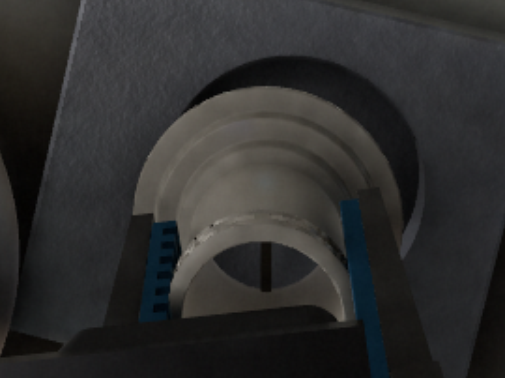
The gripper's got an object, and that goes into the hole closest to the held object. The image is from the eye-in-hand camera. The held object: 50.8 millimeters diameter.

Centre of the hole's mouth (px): (291, 186)
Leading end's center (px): (266, 219)
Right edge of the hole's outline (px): (425, 189)
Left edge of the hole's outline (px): (160, 183)
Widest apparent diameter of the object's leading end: 270 px
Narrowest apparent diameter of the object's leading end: 262 px
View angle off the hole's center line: 15°
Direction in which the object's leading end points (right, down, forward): [0.08, -0.04, 1.00]
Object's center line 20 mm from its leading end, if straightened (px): (264, 252)
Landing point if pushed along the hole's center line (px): (268, 188)
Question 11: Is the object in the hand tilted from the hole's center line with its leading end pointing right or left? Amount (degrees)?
0°
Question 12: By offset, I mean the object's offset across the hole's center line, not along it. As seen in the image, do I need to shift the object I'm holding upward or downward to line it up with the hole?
upward
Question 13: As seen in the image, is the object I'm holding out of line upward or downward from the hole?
downward
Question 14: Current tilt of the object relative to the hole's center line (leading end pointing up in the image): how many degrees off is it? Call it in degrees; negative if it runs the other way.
-1
